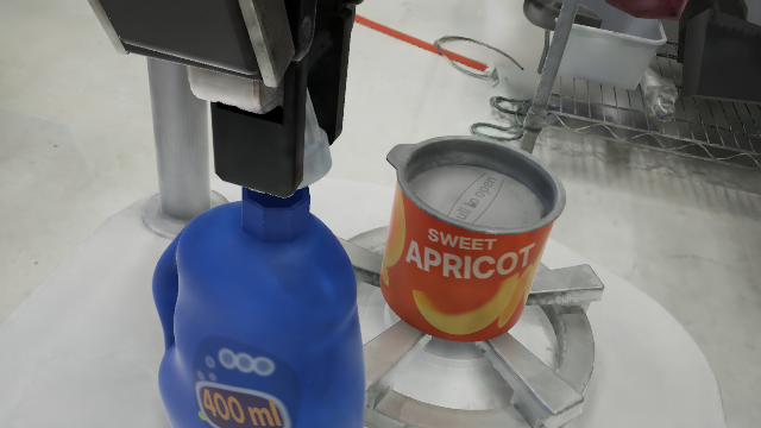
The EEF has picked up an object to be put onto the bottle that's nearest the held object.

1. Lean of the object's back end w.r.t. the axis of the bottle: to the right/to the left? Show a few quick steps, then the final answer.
Leading end at (287,171)
10 mm back along its center line: (279,138)
If it were straight, that would be at (289,140)
The difference has a component of 10.1 px to the left
At about 3.86 px/mm, that's 10.1 / 3.86 = 2.6 mm
Its back end leans asin(2.6 / 10) = 15° that way, so its leading end points to the right
Final answer: left
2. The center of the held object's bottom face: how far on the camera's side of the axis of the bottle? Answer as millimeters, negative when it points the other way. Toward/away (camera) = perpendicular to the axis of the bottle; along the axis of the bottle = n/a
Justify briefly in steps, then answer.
Leading end at (287,171), bottle at (276,190)
Gap along the axis ≈ 6.2 mm
Pushed straight on, it lands at (286,190)
Its miss has a component of 0.2 px further from the camera
Scale that way ≈ 2.12 px/mm
Offset = 0.2 / 2.12 = 0.1 mm
Final answer: -0.1
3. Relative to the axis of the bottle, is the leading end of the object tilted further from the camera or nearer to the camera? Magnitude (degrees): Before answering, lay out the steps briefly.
Leading end at (287,171)
10 mm back along its center line: (279,138)
If it were straight, that would be at (289,140)
The difference has a component of 2.7 px further from the camera
At about 2.0 px/mm, that's 2.7 / 2.0 = 1.4 mm
Its back end leans asin(1.4 / 10) = 8° that way, so its leading end points nearer to the camera
Final answer: 8° nearer
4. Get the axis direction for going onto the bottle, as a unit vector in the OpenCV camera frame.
[-0.13, 0.79, 0.60]
